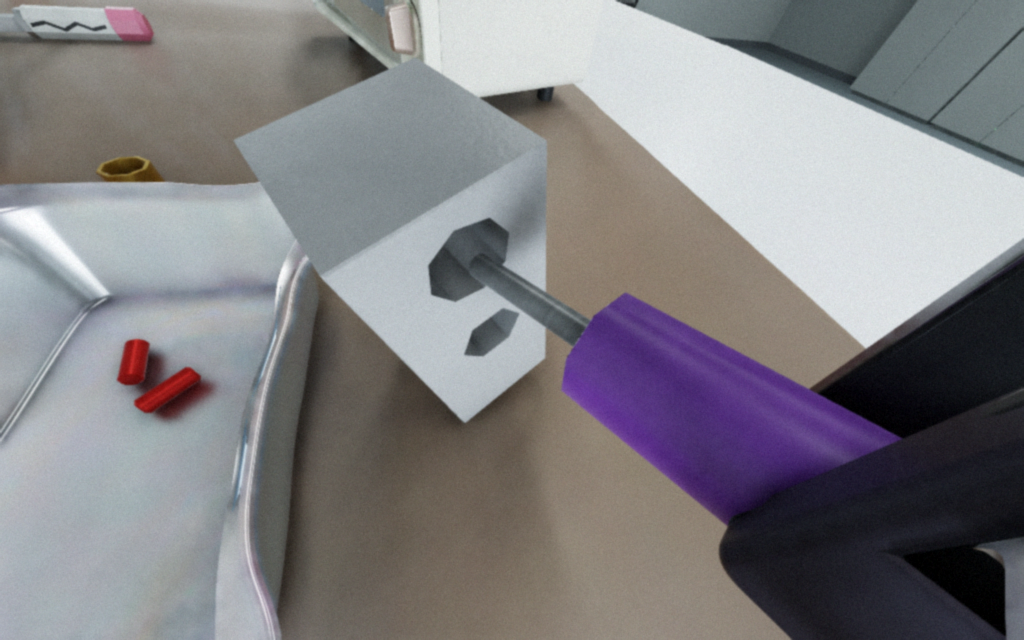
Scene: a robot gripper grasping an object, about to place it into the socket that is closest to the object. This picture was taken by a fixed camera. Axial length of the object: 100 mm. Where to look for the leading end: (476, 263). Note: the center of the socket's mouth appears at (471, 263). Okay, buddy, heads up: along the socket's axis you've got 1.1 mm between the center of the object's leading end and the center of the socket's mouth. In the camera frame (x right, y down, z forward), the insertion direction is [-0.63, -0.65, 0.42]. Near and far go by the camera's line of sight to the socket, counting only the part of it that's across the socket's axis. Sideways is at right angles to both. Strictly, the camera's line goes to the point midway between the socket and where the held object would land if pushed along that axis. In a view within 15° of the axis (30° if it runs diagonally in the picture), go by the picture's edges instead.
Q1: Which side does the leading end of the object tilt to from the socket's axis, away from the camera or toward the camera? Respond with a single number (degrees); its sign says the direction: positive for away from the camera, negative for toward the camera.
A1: 8
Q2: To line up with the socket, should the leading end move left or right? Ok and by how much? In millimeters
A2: Left, 1 mm
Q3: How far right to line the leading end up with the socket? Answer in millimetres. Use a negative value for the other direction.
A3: -1
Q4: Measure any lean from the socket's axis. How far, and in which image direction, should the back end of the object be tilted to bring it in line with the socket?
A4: 8° to the left
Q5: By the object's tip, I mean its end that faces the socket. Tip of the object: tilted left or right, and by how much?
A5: Left by 8°
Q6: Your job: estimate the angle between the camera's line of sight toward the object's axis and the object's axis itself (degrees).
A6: 47 degrees
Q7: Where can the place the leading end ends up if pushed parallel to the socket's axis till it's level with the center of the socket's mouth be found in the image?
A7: (474, 261)
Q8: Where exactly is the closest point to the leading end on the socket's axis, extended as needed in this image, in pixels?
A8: (473, 265)
